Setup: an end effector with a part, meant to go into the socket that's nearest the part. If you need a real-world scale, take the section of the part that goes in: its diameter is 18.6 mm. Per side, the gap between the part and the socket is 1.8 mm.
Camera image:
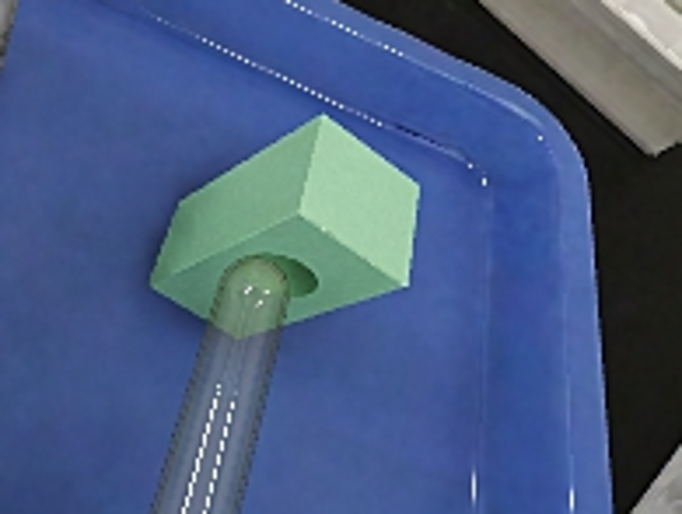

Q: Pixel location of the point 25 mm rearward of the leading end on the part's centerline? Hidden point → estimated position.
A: x=238, y=348
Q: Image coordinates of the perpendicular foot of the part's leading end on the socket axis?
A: x=277, y=279
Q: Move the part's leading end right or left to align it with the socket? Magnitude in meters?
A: 0.0053 m right
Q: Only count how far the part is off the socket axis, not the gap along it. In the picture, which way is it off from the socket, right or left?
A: left
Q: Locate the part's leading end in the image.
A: x=261, y=262
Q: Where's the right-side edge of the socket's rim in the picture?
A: x=317, y=286
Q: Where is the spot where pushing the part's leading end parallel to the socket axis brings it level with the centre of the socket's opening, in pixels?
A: x=262, y=258
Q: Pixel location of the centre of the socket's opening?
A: x=278, y=275
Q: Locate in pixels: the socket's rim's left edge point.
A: x=239, y=264
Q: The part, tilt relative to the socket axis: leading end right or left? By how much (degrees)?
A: 0 deg
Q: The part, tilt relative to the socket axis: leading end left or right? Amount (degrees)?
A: 0 deg
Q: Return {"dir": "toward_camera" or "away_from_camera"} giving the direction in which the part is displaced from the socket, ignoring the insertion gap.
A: {"dir": "toward_camera"}
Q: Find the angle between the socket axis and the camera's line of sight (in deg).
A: 61
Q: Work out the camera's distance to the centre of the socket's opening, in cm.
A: 20.4 cm
